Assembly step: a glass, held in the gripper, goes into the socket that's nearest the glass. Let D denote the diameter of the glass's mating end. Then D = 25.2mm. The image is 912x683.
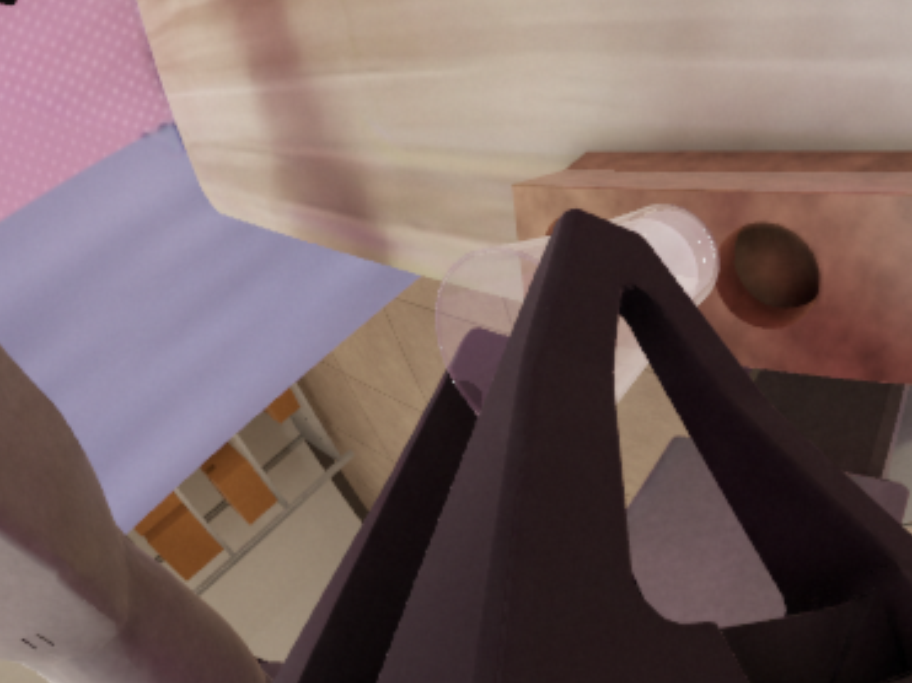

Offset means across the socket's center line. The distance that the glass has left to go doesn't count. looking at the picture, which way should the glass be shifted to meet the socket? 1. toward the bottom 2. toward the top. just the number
1
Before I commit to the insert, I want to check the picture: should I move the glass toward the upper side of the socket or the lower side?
Move it toward the lower side in the picture.
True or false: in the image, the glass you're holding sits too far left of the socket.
True
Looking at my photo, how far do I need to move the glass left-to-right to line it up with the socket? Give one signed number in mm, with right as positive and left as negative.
+14.0 mm
